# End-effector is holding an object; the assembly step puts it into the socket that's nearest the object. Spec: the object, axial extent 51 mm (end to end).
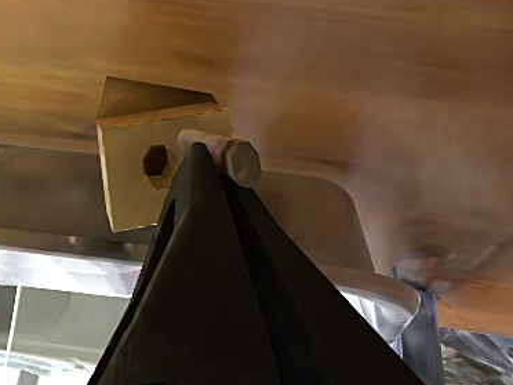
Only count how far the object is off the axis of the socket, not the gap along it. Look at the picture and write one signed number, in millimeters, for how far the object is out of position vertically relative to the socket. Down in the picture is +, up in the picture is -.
-12.6 mm
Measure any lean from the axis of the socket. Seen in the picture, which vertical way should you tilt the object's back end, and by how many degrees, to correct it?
Down, 3.8°
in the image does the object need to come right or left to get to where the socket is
left
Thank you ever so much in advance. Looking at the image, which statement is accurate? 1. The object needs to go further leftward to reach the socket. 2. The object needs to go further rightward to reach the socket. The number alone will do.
1
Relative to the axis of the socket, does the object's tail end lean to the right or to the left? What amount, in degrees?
Right, 3.5°
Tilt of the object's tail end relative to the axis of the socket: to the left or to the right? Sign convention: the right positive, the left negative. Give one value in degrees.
3.5
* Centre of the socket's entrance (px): (160, 167)
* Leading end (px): (186, 145)
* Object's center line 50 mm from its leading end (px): (247, 164)
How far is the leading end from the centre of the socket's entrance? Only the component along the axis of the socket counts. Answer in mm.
Unclear from nearly end-on: probably 18 to 42 mm. A side view would help.
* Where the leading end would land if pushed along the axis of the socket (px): (165, 128)
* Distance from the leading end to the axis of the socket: 12.7 mm
